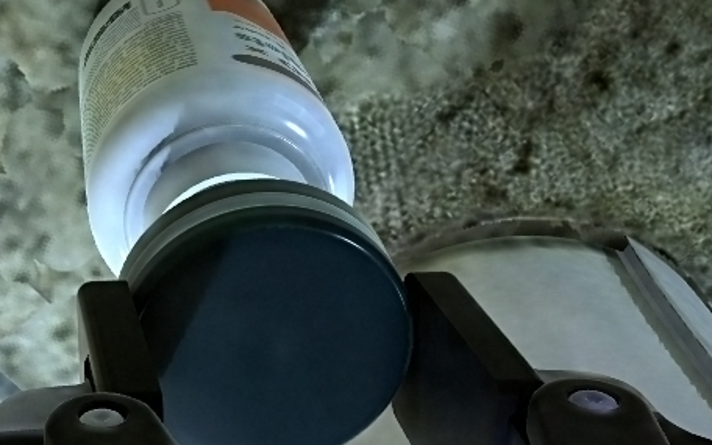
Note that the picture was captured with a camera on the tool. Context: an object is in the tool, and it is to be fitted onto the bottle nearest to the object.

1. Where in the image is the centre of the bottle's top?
(238, 257)
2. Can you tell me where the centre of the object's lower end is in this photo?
(252, 306)
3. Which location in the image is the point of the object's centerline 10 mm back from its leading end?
(263, 341)
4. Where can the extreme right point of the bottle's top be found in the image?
(328, 230)
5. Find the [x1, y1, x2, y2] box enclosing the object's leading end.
[113, 177, 392, 421]
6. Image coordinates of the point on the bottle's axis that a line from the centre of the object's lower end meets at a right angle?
(270, 362)
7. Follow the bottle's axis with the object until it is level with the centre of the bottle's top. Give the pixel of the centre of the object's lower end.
(222, 207)
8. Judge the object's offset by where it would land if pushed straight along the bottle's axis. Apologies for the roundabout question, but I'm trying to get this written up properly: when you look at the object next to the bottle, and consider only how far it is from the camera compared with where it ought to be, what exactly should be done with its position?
Move it farther from the camera
